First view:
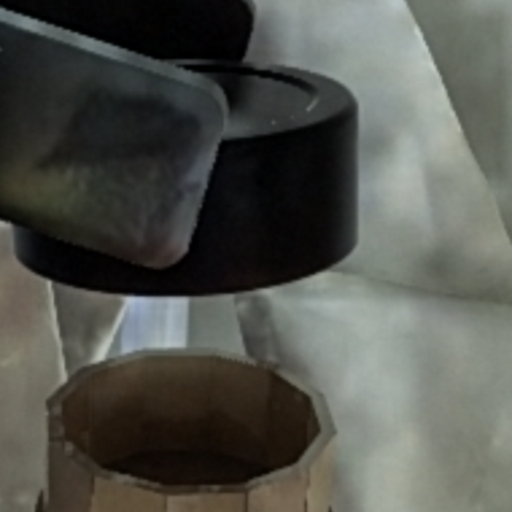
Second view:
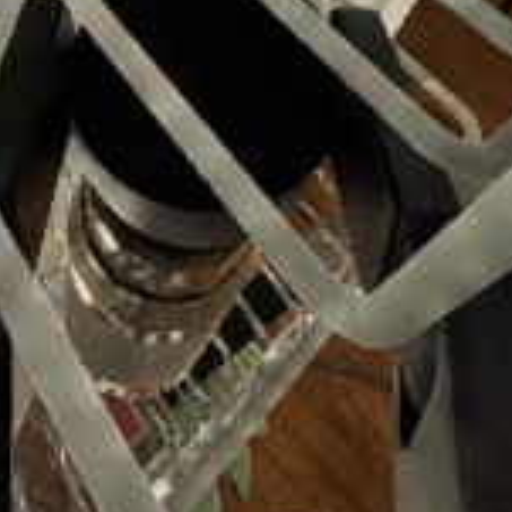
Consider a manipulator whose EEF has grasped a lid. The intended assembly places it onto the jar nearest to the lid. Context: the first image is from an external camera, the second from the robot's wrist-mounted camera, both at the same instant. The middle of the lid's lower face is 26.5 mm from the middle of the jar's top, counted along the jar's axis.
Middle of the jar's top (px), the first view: [191, 414]
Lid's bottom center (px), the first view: [187, 238]
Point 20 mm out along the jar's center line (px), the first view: [199, 282]
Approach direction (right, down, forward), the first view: [-0.10, 0.91, 0.40]
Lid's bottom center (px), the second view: [199, 112]
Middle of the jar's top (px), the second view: [177, 168]
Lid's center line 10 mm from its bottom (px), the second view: [200, 86]
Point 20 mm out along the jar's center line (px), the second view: [190, 120]
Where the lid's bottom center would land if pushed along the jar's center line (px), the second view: [180, 177]
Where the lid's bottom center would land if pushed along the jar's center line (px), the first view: [176, 416]
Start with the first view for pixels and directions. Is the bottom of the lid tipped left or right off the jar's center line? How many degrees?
5 degrees right
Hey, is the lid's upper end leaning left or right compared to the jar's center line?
Left
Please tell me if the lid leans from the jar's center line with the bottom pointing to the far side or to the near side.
Near side
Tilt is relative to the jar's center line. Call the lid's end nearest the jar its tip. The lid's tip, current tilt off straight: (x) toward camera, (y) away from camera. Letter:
x
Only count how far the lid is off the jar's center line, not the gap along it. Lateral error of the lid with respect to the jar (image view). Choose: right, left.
Left
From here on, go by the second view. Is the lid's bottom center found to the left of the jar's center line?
No
